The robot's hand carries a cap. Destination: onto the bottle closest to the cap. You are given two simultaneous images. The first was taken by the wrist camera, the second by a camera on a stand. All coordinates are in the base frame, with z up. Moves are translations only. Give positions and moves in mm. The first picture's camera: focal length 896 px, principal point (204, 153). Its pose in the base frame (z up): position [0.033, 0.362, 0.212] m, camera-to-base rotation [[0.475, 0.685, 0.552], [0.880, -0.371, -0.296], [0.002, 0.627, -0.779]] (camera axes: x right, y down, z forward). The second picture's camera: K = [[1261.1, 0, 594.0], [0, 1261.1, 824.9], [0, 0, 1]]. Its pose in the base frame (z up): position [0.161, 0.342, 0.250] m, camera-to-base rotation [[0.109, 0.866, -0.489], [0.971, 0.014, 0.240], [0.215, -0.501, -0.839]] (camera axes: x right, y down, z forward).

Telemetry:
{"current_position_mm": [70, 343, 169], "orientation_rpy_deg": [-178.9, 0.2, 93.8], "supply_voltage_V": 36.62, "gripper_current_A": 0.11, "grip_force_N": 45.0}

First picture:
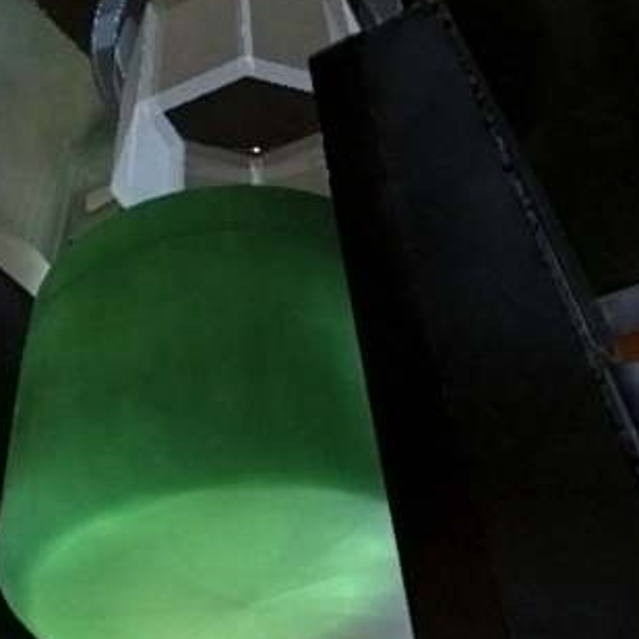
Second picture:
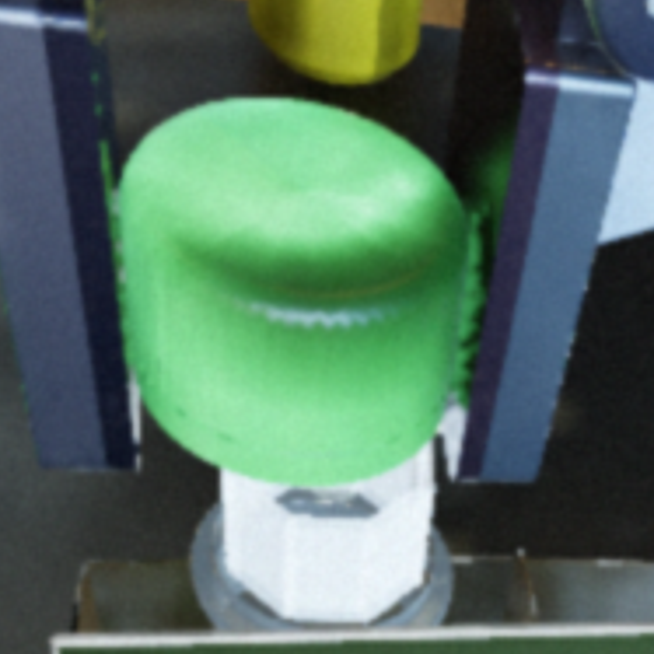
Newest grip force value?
45.0 N
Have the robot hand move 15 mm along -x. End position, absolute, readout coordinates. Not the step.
[55, 343, 169]
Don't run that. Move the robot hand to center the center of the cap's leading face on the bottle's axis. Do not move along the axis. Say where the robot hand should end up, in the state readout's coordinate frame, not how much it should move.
[67, 346, 169]
